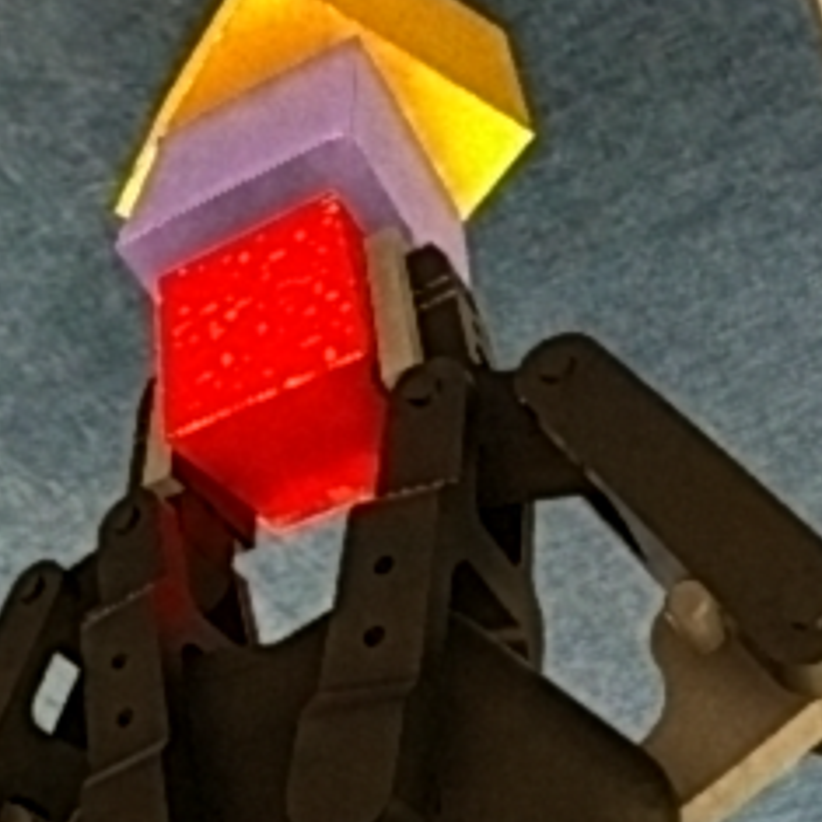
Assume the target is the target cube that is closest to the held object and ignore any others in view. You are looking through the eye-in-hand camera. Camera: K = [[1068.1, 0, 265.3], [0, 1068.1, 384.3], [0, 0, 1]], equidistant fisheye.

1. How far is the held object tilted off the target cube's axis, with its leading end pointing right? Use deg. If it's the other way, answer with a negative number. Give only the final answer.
-12
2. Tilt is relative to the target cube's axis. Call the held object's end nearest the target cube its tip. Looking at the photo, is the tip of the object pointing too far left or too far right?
It's pointing too far left.
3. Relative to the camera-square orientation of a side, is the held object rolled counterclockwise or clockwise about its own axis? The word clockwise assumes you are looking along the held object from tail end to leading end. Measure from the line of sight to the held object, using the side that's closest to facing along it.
counterclockwise
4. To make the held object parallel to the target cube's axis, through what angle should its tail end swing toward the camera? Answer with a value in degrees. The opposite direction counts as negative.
12
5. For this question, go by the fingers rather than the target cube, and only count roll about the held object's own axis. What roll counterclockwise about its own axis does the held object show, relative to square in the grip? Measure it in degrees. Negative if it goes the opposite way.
-2
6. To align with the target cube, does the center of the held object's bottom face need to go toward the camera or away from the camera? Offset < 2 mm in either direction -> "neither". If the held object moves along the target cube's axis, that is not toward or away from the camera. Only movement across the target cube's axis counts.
away
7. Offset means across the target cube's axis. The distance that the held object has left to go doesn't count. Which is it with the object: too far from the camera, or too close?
Too close to the camera, 5.2 mm.
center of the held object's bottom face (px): (292, 292)
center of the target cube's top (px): (297, 294)
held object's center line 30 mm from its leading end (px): (313, 429)
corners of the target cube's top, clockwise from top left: (111, 246), (350, 126), (477, 343), (252, 432)
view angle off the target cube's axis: 34°
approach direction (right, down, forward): [0.10, -0.62, 0.78]
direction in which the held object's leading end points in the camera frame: [-0.09, -0.78, 0.62]
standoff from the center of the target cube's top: 7.3 mm
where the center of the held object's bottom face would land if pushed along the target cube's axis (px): (295, 270)
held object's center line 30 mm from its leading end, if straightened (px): (276, 398)
